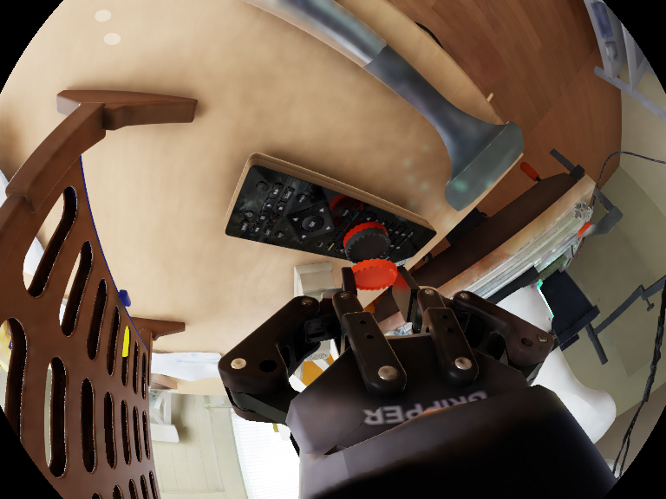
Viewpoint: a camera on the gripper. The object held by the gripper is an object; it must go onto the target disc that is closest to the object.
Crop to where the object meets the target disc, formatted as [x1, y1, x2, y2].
[300, 210, 410, 320]
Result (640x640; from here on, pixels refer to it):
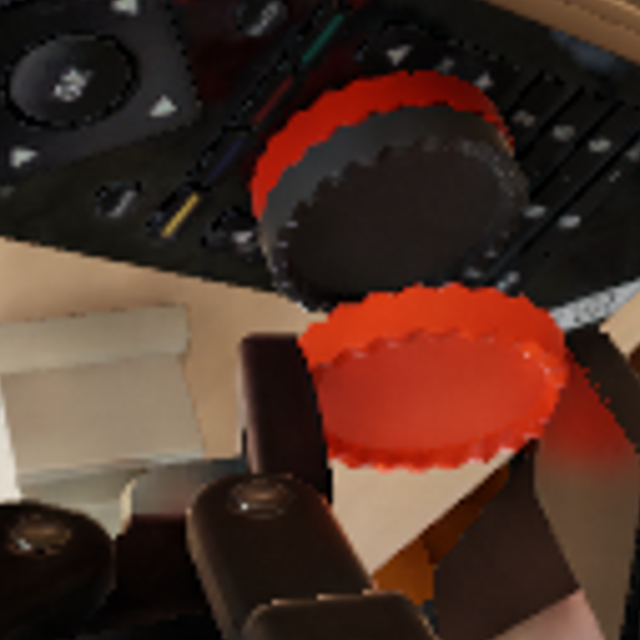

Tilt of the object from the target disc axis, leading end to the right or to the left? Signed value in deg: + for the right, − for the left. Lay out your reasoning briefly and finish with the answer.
Leading end at [423, 361]
10 mm back along its center line: [432, 439]
If it were straight, that would be at [452, 433]
The difference has a component of 20.7 px to the left
At about 9.02 px/mm, that's 20.7 / 9.02 = 2.3 mm
Its rear end leans asin(2.3 / 10) = 13° that way, so its leading end points to the right
Final answer: 13

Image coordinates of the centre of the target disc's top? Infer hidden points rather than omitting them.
[402, 236]

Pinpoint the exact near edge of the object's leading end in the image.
[392, 287]

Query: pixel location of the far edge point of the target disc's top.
[429, 304]

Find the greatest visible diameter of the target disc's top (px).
272 px

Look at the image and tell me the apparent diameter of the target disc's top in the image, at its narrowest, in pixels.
156 px

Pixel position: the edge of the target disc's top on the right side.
[527, 182]

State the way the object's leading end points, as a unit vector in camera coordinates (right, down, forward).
[-0.02, -0.81, 0.58]

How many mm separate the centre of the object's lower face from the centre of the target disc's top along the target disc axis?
17.5 mm

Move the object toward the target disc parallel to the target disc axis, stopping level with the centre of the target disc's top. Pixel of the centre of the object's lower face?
[376, 245]

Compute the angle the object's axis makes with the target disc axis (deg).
13°
